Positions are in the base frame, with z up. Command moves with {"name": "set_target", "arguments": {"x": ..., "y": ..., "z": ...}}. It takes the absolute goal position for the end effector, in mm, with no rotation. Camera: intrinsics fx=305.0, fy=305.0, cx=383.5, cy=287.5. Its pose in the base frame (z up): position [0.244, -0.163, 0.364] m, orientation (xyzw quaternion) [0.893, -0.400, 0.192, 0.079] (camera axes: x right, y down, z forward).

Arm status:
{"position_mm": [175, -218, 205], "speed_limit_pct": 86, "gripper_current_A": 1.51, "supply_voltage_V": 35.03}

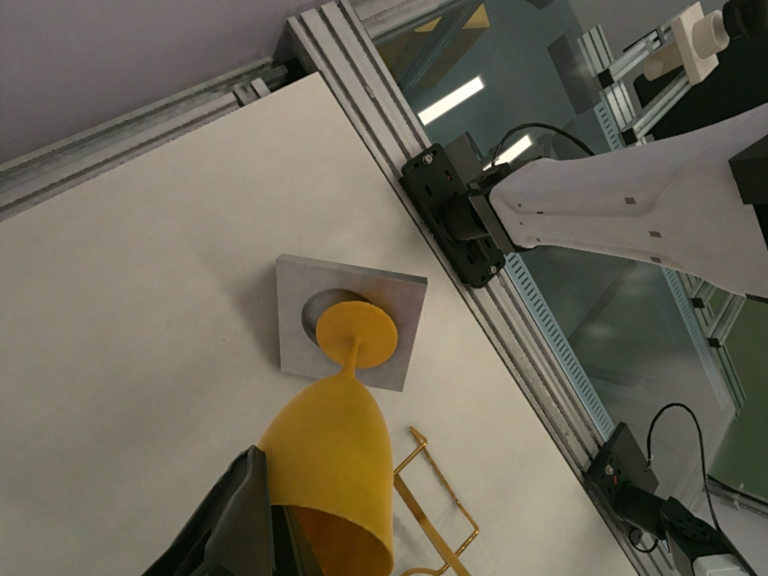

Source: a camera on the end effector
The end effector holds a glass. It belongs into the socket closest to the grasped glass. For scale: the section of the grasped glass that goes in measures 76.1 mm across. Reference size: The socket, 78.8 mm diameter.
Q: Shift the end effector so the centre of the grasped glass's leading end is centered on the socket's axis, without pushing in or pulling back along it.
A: {"name": "set_target", "arguments": {"x": 169, "y": -203, "z": 200}}
